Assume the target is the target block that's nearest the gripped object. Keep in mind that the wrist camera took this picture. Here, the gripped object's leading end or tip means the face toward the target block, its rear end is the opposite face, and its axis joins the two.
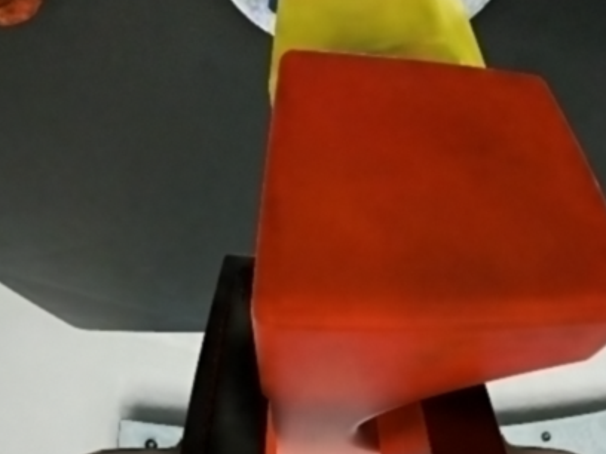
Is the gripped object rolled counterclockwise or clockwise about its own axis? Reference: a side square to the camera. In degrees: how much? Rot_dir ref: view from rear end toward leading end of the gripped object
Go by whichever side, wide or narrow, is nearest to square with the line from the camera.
13° clockwise
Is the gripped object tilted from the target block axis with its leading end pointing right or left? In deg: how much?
1° left
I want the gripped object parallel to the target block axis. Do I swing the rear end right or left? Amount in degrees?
1° left
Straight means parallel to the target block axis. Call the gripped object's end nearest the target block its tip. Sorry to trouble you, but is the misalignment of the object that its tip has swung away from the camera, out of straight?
Yes
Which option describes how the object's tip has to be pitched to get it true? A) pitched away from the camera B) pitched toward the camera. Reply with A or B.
B
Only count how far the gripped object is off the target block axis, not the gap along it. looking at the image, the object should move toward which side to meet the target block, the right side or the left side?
the right side
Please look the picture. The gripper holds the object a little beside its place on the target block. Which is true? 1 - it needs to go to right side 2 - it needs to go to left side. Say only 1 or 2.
1
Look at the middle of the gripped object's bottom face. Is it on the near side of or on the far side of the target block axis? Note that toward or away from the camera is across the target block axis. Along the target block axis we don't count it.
Far side
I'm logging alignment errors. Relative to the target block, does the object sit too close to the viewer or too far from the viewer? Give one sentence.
It sits too far from the viewer.
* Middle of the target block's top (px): x=386, y=136
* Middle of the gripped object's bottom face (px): x=376, y=230
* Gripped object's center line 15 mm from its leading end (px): x=383, y=322
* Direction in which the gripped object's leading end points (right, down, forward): [-0.02, -0.75, 0.66]
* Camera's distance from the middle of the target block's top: 7.8 cm
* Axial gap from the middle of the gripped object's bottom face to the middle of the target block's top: 16.1 mm
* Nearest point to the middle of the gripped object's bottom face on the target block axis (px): x=394, y=222
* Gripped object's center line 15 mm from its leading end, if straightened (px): x=382, y=328
